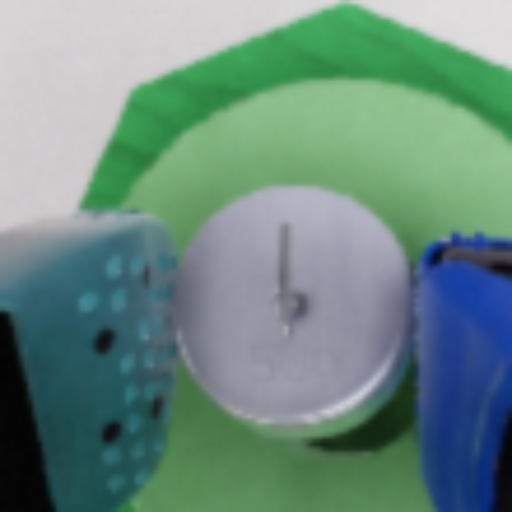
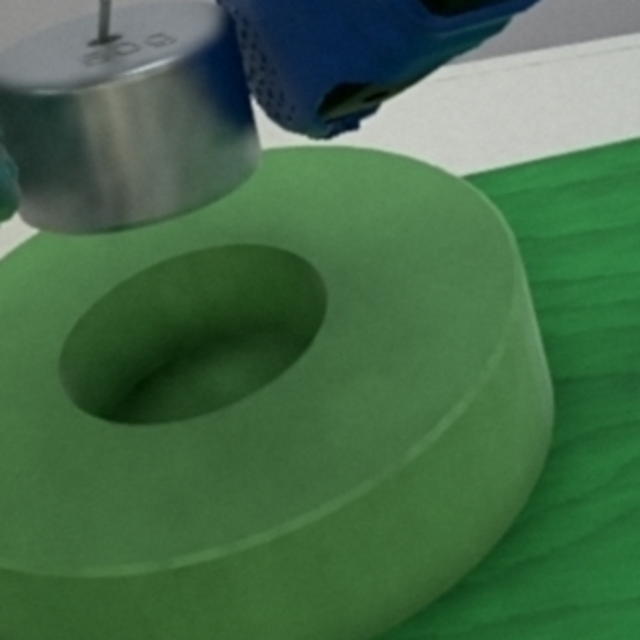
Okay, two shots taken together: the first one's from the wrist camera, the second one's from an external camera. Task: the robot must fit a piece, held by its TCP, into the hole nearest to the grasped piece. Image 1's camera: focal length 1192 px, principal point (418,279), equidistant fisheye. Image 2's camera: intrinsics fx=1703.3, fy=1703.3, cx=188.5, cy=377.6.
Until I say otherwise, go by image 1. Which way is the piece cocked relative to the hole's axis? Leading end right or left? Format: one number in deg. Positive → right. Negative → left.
-9
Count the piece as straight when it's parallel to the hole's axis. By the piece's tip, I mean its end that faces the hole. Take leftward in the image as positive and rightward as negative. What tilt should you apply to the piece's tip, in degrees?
-9°
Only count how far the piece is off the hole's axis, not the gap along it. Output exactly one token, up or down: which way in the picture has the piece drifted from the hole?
up
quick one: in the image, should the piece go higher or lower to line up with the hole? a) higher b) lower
b
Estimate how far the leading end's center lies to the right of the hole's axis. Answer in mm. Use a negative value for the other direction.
0.8
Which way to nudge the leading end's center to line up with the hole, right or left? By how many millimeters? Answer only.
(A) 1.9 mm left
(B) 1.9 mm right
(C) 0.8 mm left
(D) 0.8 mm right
C
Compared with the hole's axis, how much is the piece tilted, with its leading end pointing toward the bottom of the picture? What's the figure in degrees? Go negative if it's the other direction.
8
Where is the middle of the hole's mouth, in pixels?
(329,344)
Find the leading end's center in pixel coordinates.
(303,329)
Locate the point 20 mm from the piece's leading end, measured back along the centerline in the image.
(285,291)
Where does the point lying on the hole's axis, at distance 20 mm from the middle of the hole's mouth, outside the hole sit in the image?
(289,341)
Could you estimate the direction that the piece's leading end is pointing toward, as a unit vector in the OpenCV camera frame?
[-0.01, 0.22, 0.98]
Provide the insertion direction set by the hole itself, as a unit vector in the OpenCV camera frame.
[0.14, 0.07, 0.99]
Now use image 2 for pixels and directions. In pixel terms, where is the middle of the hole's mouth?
(190,329)
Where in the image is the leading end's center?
(140,186)
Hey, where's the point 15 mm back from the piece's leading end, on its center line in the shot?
(103,38)
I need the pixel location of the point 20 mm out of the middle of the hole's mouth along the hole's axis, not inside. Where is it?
(126,168)
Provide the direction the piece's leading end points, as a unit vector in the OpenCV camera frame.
[0.22, 0.87, 0.43]
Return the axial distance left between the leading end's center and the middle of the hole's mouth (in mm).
16.9 mm
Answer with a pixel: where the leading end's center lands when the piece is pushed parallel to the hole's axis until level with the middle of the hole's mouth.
(193,319)
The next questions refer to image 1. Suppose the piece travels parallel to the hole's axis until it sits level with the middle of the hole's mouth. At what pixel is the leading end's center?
(335,333)
